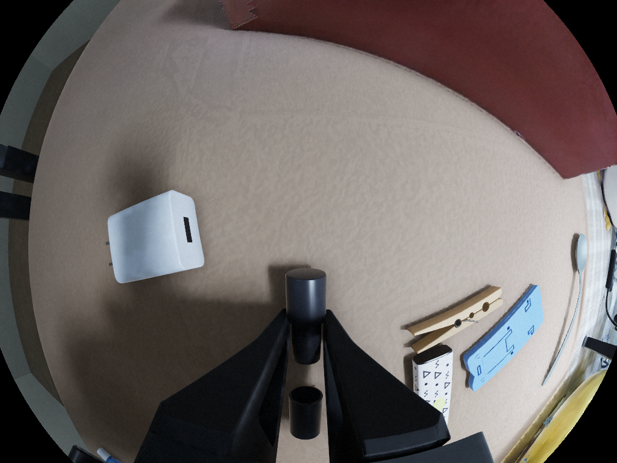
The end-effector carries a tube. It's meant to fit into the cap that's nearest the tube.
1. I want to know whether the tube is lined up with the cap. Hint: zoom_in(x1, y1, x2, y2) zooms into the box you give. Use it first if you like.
zoom_in(230, 230, 420, 420)
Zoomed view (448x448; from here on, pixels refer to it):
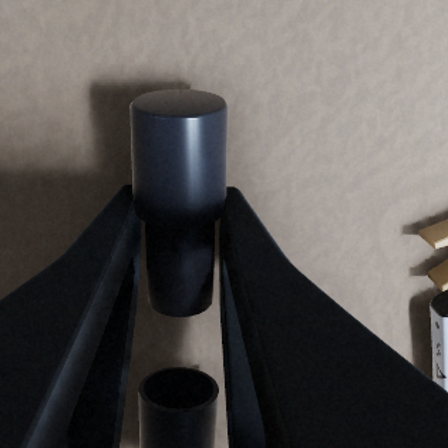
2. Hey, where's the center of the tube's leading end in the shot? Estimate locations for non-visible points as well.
[180, 297]
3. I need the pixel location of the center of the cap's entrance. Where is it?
[178, 388]
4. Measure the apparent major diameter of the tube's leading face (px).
66 px
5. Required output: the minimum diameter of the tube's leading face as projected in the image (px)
38 px
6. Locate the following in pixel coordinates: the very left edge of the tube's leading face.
[147, 297]
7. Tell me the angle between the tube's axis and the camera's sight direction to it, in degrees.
52.7°
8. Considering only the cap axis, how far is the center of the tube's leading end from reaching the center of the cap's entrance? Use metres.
0.023 m
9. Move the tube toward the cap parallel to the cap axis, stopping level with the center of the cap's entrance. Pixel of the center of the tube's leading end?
[178, 383]
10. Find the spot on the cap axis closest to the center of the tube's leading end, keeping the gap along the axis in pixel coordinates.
[180, 301]
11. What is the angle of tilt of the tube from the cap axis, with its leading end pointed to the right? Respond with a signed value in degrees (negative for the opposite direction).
1.3
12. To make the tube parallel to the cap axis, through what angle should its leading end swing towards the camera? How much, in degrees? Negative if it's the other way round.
8.8
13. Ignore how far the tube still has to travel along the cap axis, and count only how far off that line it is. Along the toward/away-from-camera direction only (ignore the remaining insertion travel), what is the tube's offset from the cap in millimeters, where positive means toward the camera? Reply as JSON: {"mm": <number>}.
{"mm": -2}
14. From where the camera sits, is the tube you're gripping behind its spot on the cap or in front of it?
Behind
